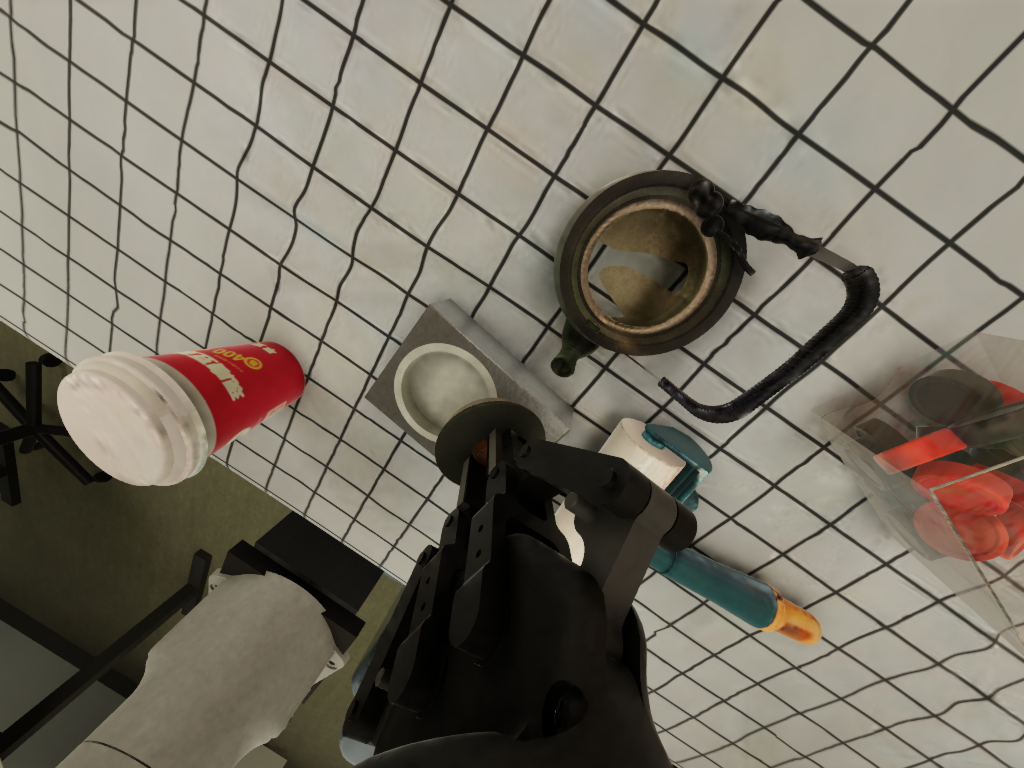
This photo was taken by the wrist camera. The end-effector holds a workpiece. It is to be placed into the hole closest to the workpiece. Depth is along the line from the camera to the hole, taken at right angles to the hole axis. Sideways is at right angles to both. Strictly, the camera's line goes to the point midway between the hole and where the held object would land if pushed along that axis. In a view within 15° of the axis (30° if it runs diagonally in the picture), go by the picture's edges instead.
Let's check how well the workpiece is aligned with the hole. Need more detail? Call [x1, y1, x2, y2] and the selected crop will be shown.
[360, 250, 680, 570]
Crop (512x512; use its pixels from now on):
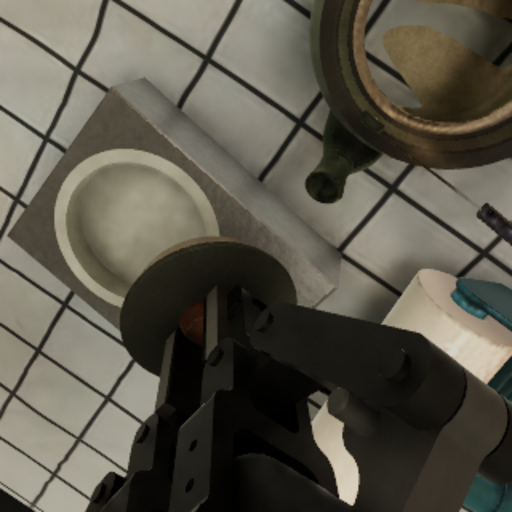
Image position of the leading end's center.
[205, 296]
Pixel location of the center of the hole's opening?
[134, 235]
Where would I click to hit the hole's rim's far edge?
[98, 284]
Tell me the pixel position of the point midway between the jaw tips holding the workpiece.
[217, 337]
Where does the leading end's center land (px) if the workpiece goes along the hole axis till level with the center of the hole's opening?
[224, 263]
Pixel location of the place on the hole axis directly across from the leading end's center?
[105, 263]
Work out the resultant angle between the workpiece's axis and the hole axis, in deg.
27 degrees
